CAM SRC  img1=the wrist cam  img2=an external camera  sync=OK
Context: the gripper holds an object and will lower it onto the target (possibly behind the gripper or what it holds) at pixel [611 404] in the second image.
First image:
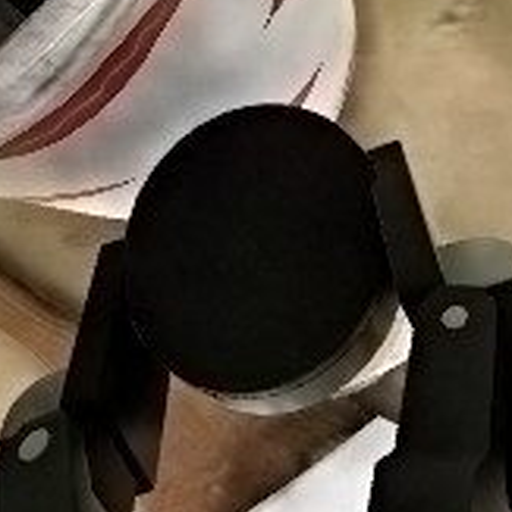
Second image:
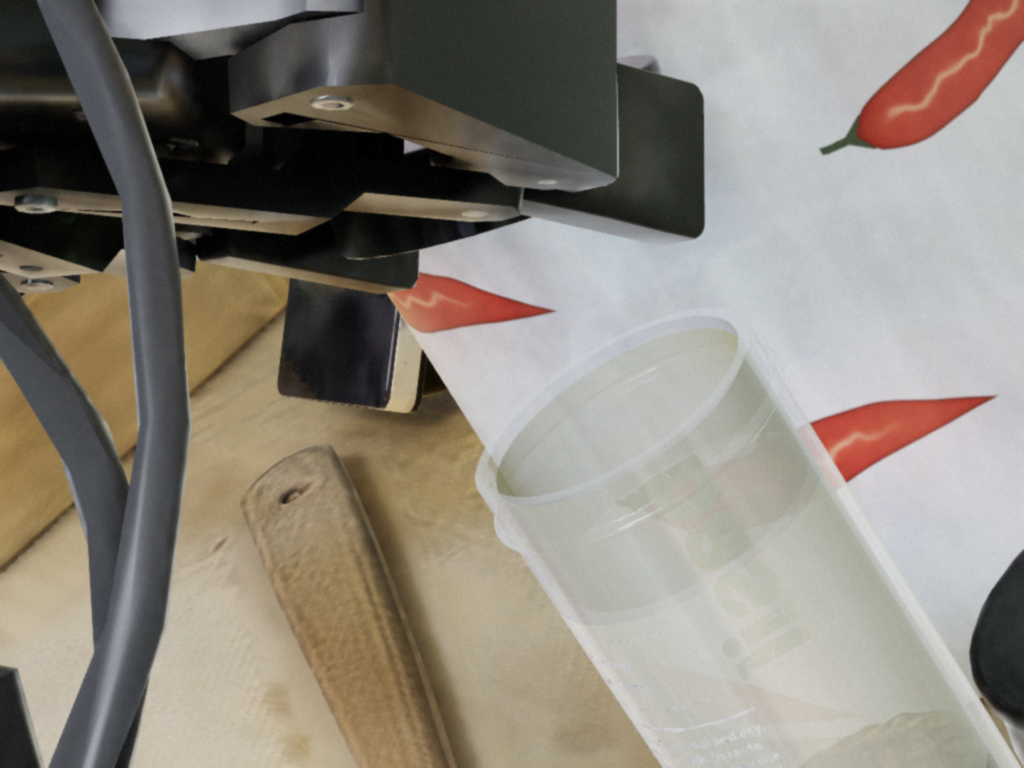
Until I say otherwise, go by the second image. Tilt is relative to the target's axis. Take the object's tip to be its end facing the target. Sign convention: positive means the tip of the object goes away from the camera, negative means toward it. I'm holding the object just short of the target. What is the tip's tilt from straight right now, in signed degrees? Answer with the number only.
-10
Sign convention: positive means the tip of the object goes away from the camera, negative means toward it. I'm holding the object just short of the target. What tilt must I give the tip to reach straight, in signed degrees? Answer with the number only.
10
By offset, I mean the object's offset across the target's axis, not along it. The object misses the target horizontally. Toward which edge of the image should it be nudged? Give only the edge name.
left
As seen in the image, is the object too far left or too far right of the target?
Too far right
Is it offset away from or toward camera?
Toward
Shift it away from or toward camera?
Away
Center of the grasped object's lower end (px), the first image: (272, 256)
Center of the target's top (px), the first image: (306, 275)
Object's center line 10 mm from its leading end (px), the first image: (253, 236)
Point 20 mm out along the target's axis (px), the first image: (279, 274)
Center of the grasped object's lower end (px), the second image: (512, 198)
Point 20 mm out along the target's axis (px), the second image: (541, 295)
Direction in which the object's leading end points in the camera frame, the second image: [0.31, 0.93, 0.18]
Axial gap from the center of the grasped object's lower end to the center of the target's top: 35.0 mm
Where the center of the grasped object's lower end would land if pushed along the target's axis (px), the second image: (636, 393)
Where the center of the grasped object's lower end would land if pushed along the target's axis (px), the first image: (319, 261)
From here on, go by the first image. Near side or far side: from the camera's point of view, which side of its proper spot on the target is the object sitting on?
Near side
